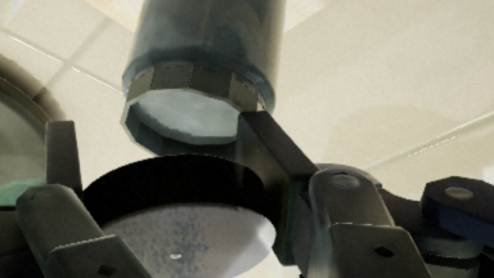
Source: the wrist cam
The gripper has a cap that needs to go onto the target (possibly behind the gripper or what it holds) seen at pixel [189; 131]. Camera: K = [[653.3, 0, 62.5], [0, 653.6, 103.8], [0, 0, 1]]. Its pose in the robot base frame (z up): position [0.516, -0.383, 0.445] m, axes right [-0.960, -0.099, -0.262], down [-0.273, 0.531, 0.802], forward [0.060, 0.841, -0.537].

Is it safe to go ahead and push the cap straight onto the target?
Not yet. Swing the cap's tail end 18° left and 4° farther from the camera, pivoting on its leading end. Shift the cap 1.6 mm right and 10.7 mm farther from the camera. Then guide it straight on.
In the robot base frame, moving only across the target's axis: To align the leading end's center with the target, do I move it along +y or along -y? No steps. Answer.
+y
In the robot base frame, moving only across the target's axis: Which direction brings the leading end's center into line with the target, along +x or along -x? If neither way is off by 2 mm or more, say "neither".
-x
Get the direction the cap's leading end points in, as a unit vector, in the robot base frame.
[0.29, 0.11, -0.95]
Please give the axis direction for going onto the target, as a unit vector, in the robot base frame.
[0.00, 0.00, -1.00]
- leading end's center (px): (168, 205)
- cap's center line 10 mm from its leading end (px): (174, 245)
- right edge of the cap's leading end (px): (262, 200)
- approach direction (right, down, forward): [0.26, -0.80, 0.54]
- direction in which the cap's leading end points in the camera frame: [-0.04, -0.79, 0.62]
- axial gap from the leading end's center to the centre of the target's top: 28.4 mm
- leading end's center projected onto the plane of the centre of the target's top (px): (187, 107)
